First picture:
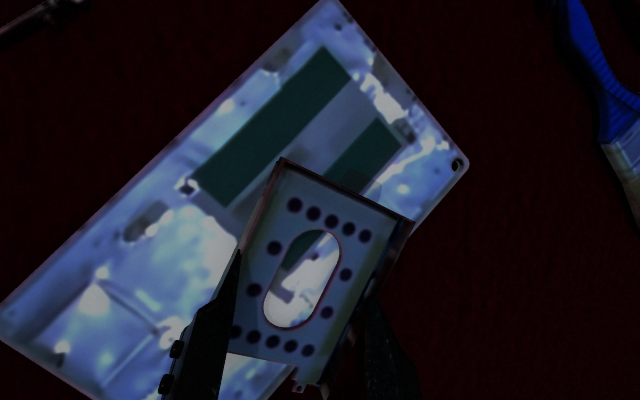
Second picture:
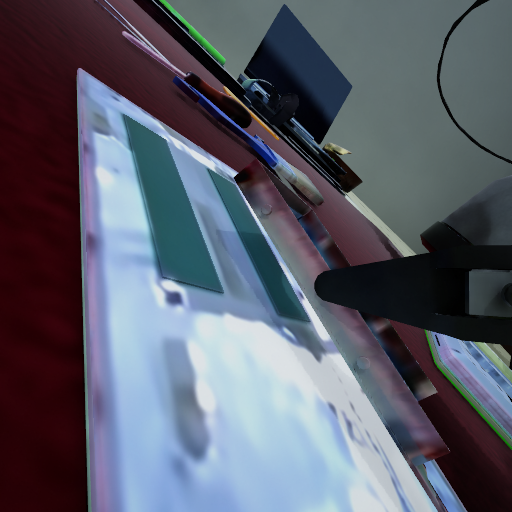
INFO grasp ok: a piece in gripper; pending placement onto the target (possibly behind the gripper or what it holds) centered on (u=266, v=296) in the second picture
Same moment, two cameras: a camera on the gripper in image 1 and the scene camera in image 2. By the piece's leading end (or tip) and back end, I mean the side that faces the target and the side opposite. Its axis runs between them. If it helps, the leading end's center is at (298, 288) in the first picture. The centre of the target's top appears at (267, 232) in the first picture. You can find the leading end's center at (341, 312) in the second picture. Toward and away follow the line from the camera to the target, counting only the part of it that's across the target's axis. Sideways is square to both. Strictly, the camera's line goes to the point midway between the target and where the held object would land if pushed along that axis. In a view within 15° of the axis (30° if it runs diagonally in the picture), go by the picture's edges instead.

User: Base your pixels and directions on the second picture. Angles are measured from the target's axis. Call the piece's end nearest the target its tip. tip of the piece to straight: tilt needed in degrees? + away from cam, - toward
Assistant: +6°
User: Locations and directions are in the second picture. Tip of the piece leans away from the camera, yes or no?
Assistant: No
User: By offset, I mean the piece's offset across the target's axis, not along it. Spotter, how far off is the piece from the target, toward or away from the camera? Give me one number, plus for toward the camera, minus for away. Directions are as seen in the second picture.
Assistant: -20.7 mm
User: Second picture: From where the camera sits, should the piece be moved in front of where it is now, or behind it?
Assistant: in front
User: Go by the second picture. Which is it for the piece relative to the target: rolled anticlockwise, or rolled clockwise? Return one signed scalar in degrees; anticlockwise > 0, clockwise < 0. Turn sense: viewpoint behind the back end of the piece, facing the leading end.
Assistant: 20
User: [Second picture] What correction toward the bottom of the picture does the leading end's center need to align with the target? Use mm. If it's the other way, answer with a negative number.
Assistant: -21.4
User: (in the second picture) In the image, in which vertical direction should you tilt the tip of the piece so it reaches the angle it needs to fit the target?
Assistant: Down
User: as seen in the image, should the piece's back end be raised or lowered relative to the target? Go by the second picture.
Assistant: it should be raised.
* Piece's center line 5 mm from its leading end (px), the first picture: (300, 293)
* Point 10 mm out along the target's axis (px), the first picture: (268, 235)
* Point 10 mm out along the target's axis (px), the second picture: (286, 278)
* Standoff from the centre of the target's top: 10.8 mm
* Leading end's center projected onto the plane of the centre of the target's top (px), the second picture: (320, 328)
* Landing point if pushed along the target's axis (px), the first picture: (294, 281)
